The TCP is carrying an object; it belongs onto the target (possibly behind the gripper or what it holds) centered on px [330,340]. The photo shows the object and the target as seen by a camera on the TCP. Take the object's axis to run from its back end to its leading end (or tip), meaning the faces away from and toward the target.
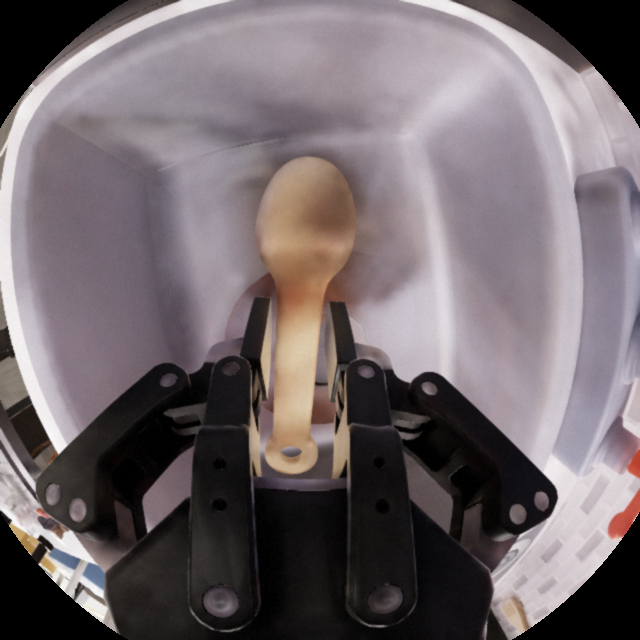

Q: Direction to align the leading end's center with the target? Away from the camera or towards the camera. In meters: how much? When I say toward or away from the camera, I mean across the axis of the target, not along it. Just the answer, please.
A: 0.0101 m away
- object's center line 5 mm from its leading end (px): (292, 332)
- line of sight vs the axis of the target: 18 deg
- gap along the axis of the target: 0.0023 m
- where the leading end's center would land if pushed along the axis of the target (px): (292, 328)
